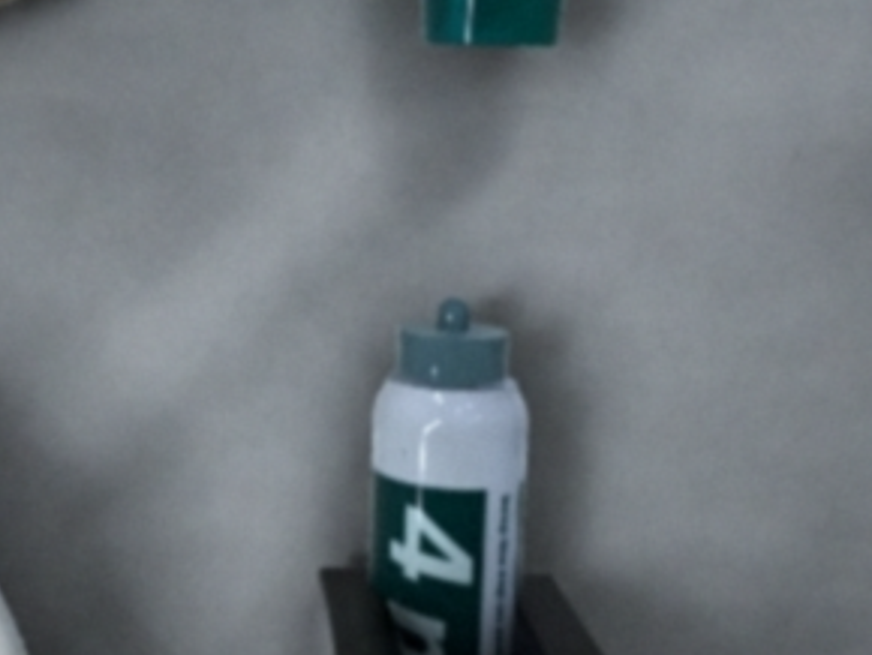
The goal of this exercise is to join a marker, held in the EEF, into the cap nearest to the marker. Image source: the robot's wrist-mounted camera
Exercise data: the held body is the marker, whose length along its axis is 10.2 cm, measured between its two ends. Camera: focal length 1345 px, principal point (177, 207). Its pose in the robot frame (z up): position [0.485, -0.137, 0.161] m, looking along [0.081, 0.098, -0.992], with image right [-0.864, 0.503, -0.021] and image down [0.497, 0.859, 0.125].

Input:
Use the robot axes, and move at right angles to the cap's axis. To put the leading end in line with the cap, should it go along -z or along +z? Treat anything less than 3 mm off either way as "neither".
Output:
neither
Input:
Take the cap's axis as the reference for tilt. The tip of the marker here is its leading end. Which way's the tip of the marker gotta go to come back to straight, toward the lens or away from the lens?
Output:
Toward
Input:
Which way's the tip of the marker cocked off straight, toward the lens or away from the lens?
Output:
Away
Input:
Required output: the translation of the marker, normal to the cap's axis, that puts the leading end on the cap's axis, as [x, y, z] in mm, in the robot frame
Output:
[-2.0, 1.2, 0.7]
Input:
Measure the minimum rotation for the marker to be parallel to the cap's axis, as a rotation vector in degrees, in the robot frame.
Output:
[-2, 1, 0]
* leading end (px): (454, 297)
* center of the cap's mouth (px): (490, 45)
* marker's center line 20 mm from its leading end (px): (447, 468)
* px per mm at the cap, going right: 9.2
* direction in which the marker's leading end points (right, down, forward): [0.02, -1.00, -0.08]
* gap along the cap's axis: 28.9 mm
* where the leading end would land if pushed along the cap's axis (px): (467, 45)
